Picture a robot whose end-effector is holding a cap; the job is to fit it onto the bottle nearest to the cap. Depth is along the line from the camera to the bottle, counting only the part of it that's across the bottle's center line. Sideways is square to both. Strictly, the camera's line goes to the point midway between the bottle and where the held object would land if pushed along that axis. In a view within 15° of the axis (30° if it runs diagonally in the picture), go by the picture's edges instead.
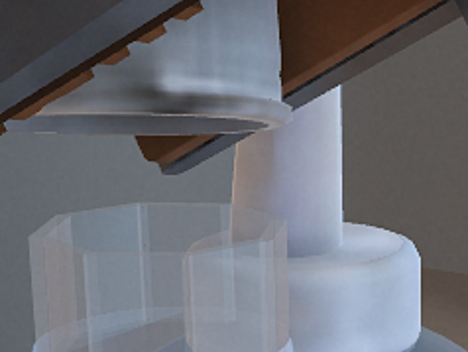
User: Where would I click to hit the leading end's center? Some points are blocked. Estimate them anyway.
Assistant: x=128, y=125
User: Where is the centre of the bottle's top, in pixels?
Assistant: x=162, y=227
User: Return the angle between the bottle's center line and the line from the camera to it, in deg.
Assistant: 76.7°
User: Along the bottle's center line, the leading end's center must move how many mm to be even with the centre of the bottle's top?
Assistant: 11.1 mm
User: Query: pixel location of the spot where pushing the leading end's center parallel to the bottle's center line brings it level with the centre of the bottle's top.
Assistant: x=134, y=236
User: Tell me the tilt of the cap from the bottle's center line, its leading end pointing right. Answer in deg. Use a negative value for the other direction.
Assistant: -1.1
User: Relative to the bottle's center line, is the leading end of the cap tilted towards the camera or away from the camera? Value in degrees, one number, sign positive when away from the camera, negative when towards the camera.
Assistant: -13.9
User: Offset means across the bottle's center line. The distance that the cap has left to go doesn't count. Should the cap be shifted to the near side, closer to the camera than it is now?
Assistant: No
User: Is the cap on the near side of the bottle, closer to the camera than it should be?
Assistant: Yes
